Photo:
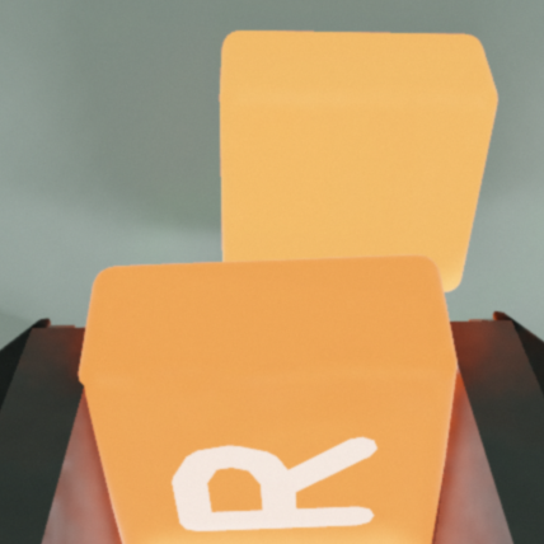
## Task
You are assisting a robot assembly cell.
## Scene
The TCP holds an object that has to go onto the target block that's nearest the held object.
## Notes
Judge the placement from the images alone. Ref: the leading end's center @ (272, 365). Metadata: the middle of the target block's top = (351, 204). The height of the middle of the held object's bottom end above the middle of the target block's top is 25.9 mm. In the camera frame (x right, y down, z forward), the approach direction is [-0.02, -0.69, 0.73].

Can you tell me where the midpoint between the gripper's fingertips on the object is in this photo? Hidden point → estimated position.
(274, 446)
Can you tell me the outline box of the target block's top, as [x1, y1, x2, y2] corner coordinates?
[220, 92, 502, 297]
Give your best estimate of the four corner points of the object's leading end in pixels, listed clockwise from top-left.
(93, 258), (437, 244), (417, 451), (139, 462)
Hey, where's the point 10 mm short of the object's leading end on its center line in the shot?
(274, 446)
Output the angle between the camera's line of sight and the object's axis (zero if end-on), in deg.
48.8°
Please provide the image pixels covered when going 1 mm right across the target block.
8.4
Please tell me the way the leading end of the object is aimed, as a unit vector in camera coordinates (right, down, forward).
[-0.02, -0.70, 0.72]
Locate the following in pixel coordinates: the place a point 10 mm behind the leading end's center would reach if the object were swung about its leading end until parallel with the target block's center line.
(273, 445)
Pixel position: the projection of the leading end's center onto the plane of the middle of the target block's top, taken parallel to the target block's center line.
(270, 202)
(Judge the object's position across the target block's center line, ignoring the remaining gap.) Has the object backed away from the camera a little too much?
No
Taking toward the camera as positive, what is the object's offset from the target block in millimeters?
1 mm
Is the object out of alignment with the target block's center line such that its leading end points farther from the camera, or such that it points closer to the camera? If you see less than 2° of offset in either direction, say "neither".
neither
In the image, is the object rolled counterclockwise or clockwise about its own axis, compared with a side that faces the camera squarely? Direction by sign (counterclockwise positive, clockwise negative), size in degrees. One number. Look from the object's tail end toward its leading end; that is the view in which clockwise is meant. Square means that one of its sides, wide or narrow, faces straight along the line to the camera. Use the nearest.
1.8
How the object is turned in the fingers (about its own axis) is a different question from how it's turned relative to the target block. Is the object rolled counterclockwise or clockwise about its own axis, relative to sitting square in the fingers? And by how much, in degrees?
Counterclockwise, 1.9°
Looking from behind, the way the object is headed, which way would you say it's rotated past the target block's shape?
Counterclockwise.
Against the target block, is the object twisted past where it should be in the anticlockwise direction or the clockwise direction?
anticlockwise
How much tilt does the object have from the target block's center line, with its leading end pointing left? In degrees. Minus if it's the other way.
0.0
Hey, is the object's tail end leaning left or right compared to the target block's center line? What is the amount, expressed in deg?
0.0°
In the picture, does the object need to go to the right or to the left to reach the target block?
It needs to go to the right.
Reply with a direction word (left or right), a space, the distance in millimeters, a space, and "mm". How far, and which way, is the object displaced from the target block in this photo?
left 10 mm
